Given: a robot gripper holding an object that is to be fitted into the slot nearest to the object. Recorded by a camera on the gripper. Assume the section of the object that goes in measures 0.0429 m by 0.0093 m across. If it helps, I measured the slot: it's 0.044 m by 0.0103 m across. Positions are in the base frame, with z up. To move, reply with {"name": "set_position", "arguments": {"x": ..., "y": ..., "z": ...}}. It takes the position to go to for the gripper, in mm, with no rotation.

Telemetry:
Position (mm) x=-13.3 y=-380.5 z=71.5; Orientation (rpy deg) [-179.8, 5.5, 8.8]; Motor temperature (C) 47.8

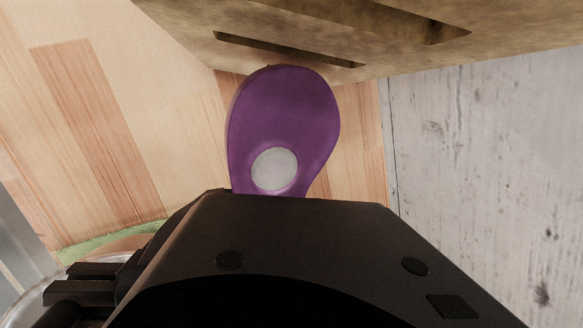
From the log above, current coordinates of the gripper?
x=-13.3 y=-380.5 z=71.5
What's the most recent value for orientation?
[-179.8, 5.5, 8.8]
